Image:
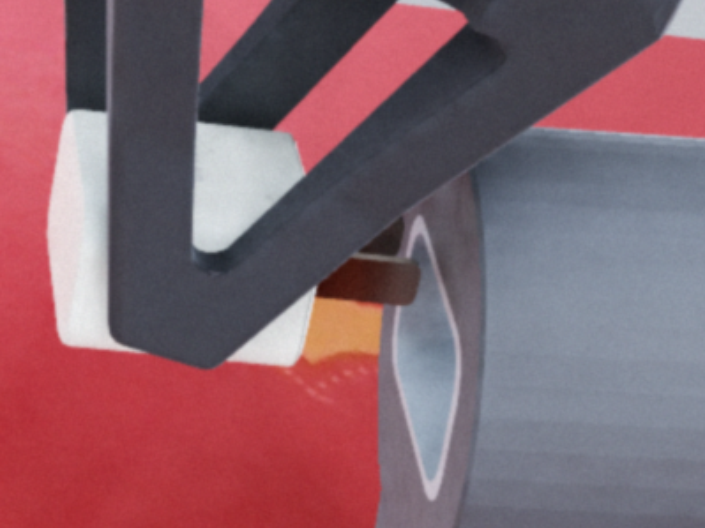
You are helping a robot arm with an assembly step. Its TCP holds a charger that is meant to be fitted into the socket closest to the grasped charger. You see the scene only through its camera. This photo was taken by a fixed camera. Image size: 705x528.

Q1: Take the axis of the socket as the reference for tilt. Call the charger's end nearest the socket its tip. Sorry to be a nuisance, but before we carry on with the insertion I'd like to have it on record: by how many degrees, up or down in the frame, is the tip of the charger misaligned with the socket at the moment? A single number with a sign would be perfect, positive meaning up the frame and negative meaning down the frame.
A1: -2.1°
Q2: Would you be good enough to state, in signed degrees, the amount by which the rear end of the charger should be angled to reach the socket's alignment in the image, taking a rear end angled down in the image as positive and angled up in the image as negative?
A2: +2.1°
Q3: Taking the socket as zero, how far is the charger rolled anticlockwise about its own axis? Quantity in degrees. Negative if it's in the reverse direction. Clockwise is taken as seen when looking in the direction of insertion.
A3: 1.6
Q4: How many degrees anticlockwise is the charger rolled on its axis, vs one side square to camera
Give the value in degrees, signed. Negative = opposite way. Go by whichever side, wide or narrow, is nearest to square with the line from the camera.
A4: -28.0
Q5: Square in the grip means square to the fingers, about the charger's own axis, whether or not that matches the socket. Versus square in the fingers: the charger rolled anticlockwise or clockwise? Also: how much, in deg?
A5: 1.5° clockwise
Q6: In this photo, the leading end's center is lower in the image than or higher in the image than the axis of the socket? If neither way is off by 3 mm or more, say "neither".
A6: higher
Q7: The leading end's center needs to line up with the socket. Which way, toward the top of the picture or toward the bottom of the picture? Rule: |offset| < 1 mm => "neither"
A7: down
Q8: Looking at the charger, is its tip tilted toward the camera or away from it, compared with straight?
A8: away
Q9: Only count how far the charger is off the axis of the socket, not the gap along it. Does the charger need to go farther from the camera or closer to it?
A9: Farther from the camera, by 2 mm.
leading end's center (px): (409, 259)
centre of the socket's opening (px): (424, 354)
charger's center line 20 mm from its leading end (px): (260, 244)
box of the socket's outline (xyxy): [396, 233, 455, 480]
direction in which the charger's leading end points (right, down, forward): [0.98, 0.10, 0.17]
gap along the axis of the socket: 3 mm
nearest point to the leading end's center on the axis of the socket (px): (400, 353)
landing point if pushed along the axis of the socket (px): (433, 260)
